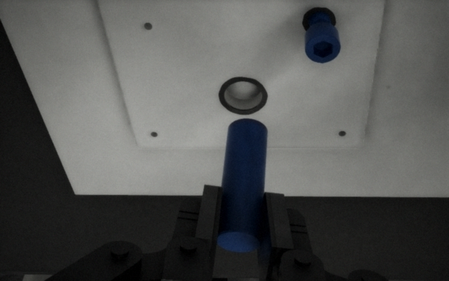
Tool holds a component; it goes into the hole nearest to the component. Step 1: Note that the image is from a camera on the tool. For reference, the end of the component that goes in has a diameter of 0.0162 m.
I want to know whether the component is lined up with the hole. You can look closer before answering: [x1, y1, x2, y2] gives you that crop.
[120, 0, 370, 250]
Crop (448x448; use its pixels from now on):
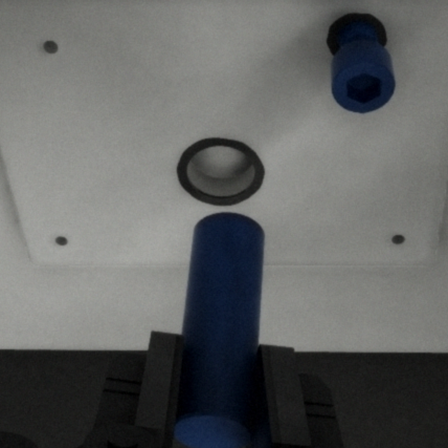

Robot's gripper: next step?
Swing the component's back end 7° towards the camera, pivoting on its leading end. Shift the component 2.9 mm left and 5.7 mm away from the camera. Then push it straight in.
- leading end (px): (229, 233)
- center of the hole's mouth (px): (220, 173)
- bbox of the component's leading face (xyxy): [193, 210, 264, 255]
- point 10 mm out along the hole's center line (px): (218, 199)
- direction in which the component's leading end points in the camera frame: [0.09, -0.79, 0.61]
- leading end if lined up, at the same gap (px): (215, 250)
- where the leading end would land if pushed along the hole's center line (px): (233, 156)
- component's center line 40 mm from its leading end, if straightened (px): (221, 375)
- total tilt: 8°
